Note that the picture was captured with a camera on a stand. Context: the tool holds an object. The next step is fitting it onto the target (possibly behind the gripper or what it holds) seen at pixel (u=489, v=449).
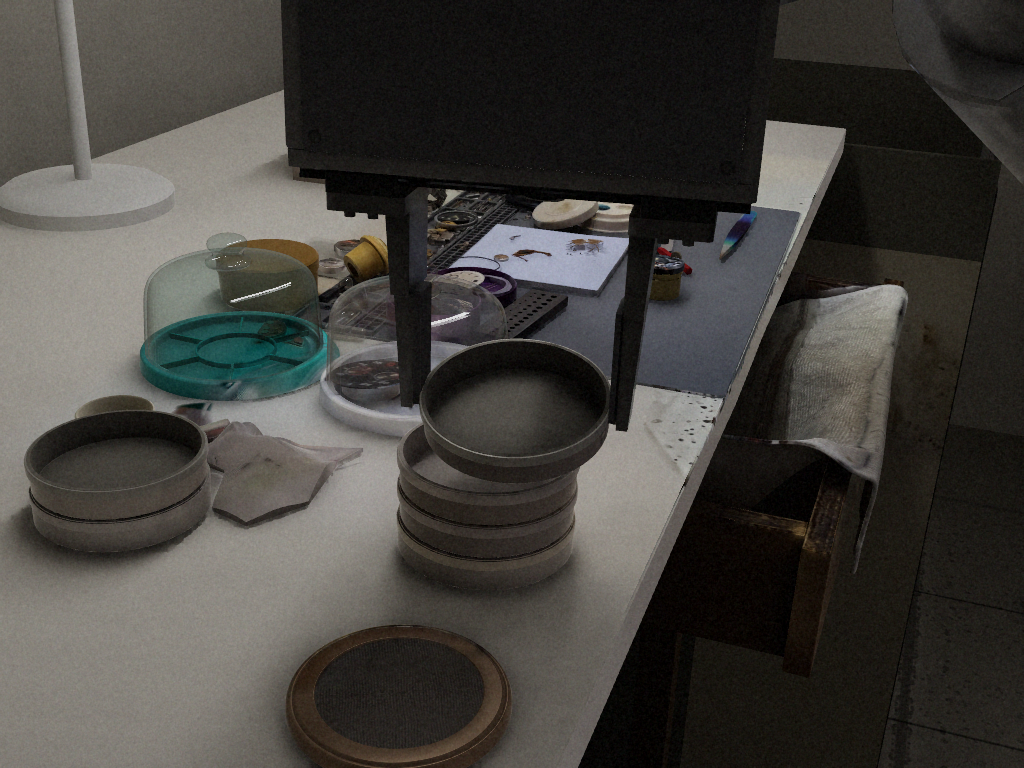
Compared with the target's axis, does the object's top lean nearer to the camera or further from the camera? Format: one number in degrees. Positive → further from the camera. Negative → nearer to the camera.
-12.7
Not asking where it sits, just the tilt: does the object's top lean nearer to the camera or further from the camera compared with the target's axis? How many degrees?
Nearer, 12.7°
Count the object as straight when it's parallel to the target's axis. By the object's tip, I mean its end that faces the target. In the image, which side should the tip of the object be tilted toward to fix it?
Left
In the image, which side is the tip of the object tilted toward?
Right
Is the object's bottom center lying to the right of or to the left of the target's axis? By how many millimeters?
Right, 10 mm
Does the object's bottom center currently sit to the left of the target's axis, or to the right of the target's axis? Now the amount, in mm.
Right, 10 mm
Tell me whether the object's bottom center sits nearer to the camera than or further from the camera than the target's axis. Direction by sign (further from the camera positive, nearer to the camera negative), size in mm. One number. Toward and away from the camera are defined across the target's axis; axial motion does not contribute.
-10
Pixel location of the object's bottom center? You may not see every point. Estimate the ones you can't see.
(516, 422)
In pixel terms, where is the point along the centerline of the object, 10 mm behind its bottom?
(515, 400)
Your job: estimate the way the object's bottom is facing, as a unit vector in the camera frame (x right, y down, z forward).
[0.02, 0.79, 0.61]
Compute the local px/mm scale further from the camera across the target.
1.3
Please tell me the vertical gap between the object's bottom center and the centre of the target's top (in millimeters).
17 mm
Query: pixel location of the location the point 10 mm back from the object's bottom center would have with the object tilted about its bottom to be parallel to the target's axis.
(517, 397)
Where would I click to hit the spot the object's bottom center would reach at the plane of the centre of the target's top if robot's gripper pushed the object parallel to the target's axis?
(514, 462)
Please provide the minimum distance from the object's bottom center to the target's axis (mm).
14 mm
